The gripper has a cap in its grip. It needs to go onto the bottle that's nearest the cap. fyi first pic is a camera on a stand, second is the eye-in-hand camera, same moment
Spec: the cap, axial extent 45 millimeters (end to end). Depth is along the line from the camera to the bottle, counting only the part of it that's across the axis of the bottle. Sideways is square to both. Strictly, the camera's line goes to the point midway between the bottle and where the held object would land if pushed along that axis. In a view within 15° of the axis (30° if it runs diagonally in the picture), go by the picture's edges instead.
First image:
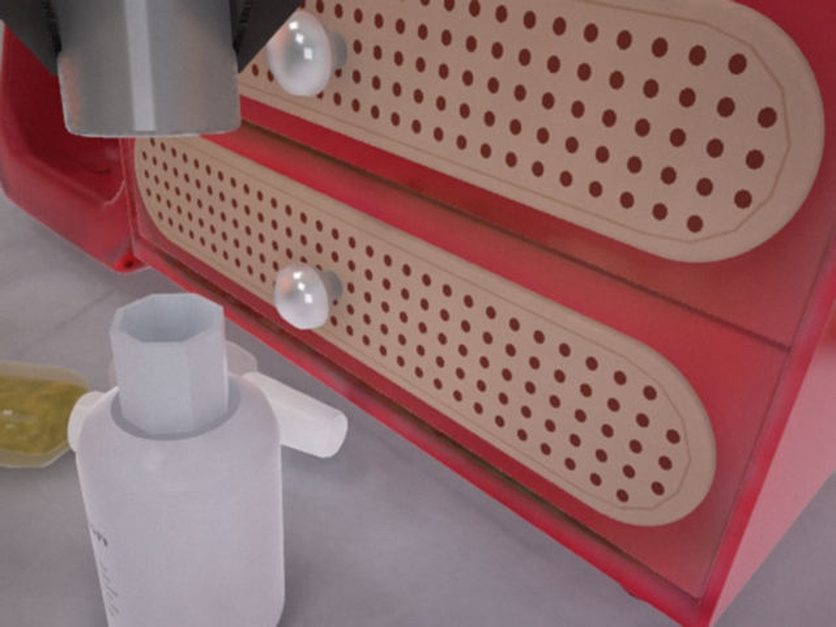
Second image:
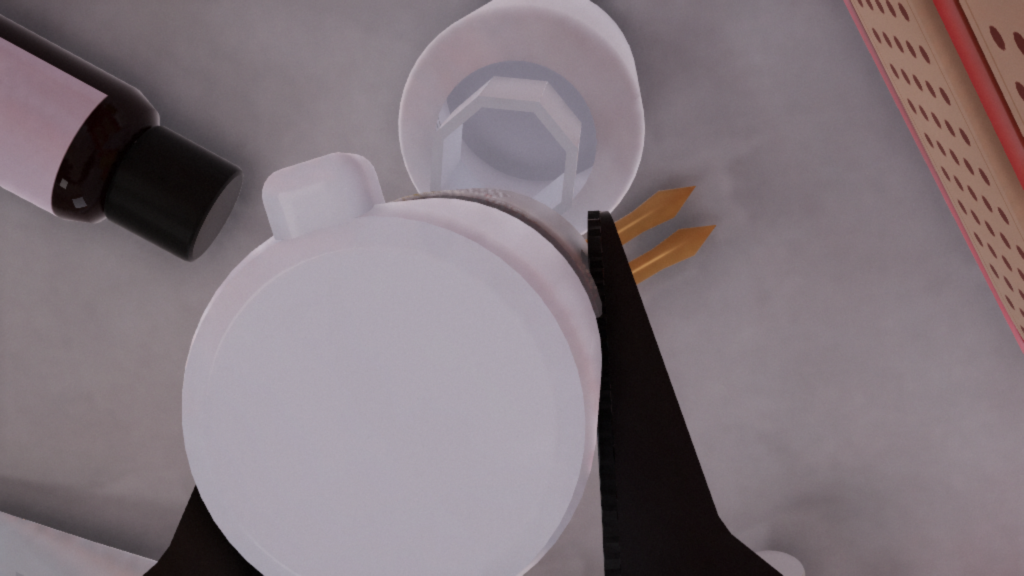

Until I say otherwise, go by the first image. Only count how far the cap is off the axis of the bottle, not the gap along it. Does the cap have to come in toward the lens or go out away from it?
out

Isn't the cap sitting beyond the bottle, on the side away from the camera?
No

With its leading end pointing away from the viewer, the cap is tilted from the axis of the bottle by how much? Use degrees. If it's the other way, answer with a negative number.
-13

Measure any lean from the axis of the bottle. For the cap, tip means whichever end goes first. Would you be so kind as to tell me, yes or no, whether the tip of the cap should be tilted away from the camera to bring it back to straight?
Yes

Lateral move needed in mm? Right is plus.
-1 mm

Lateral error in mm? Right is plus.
1 mm
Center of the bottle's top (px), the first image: [168, 318]
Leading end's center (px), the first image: [156, 131]
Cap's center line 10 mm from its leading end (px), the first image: [149, 61]
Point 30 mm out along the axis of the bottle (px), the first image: [150, 157]
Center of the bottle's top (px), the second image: [502, 171]
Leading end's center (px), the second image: [484, 314]
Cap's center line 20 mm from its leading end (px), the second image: [451, 348]
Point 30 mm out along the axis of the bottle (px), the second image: [473, 236]
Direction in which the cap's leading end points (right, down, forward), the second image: [0.10, -0.11, 0.99]
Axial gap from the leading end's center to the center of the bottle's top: 36 mm
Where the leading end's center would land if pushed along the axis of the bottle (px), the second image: [516, 217]
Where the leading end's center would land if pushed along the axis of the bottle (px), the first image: [177, 335]
